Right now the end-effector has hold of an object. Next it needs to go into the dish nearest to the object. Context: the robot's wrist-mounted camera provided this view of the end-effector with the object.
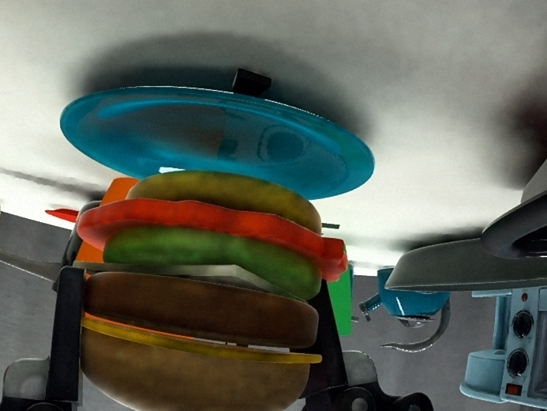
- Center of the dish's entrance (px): (213, 164)
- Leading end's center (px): (223, 207)
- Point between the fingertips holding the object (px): (193, 267)
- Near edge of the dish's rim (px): (218, 104)
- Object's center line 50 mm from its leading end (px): (196, 367)
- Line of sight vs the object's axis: 70 degrees
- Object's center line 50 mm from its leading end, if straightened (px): (196, 363)
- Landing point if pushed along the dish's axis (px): (229, 170)

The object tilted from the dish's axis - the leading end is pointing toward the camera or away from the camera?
Away

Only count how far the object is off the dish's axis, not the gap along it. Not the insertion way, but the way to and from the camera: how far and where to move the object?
3.7 mm closer to the camera

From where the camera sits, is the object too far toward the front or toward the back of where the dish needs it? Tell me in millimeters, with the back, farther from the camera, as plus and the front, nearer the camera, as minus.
+3.7 mm
